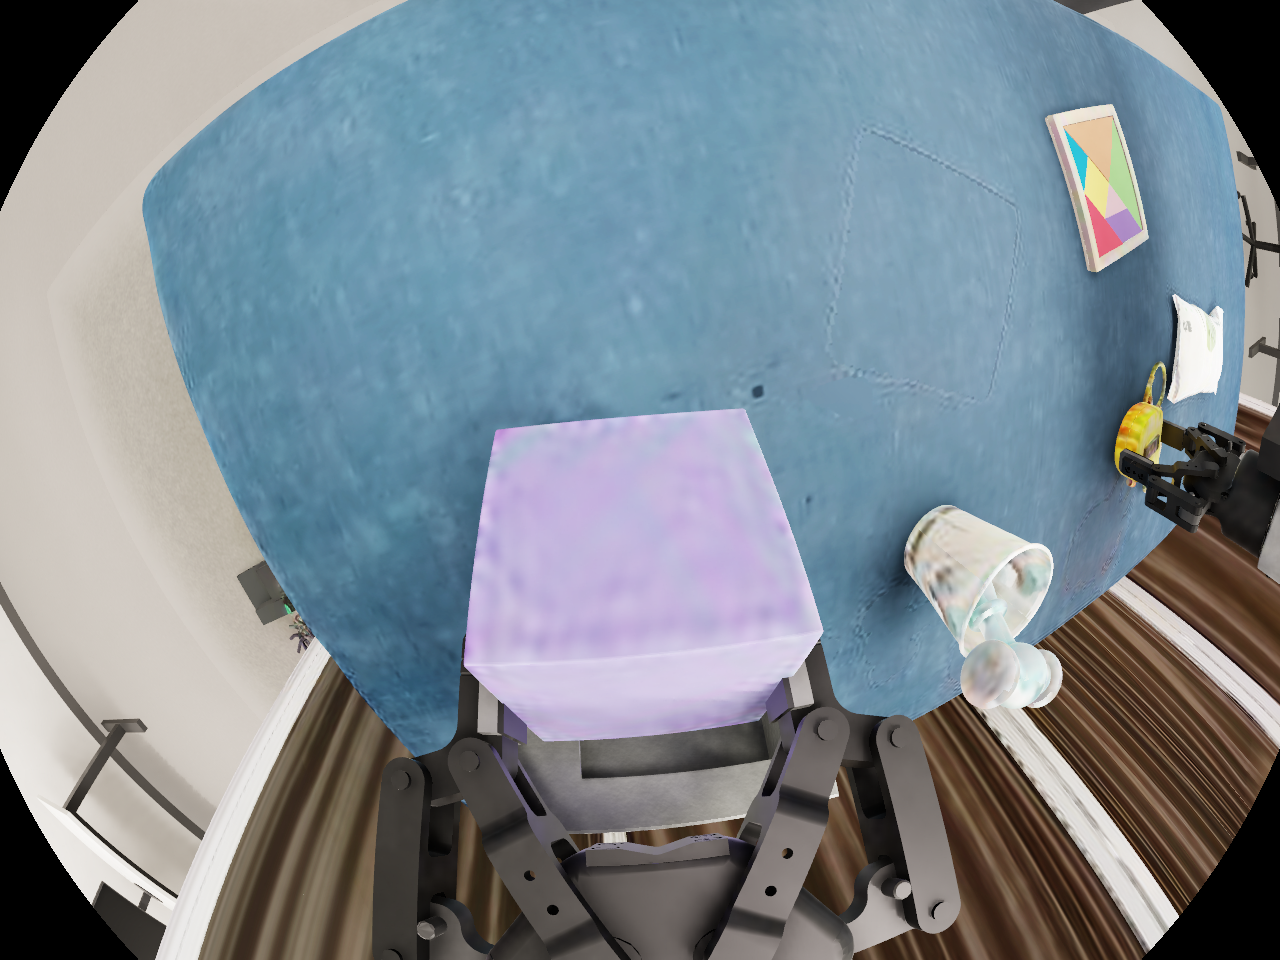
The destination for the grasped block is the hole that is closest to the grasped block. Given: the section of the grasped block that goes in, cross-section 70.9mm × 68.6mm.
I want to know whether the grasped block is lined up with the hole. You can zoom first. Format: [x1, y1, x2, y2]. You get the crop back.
[420, 410, 870, 860]
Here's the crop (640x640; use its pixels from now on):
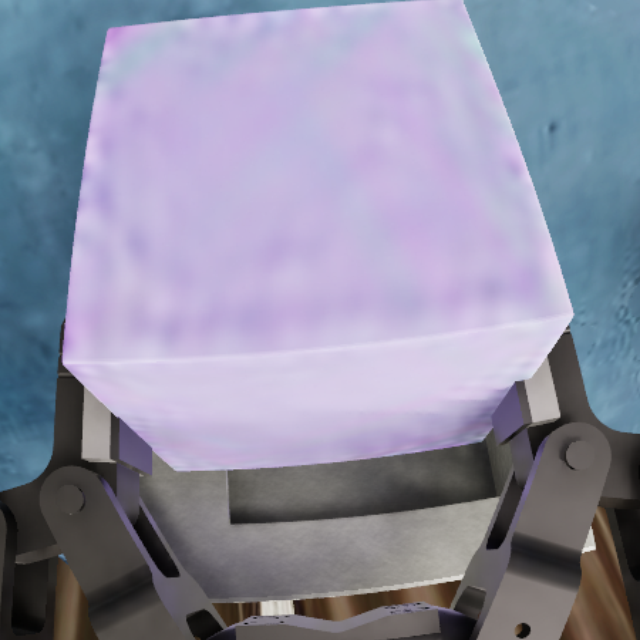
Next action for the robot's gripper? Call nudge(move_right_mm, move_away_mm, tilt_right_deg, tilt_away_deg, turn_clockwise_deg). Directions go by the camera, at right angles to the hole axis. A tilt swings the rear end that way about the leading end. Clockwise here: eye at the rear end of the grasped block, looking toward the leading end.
nudge(15.9, -4.8, 7, 3, 0)
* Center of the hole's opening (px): (365, 382)
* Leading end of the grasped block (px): (316, 329)
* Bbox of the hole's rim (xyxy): [219, 257, 522, 524]
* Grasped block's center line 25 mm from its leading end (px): (311, 284)
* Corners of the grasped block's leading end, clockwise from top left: (178, 224), (433, 201), (482, 443), (174, 472)
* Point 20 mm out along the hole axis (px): (377, 354)
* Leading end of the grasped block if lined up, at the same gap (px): (372, 366)
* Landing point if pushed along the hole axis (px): (312, 347)
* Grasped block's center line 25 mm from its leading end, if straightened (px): (326, 284)
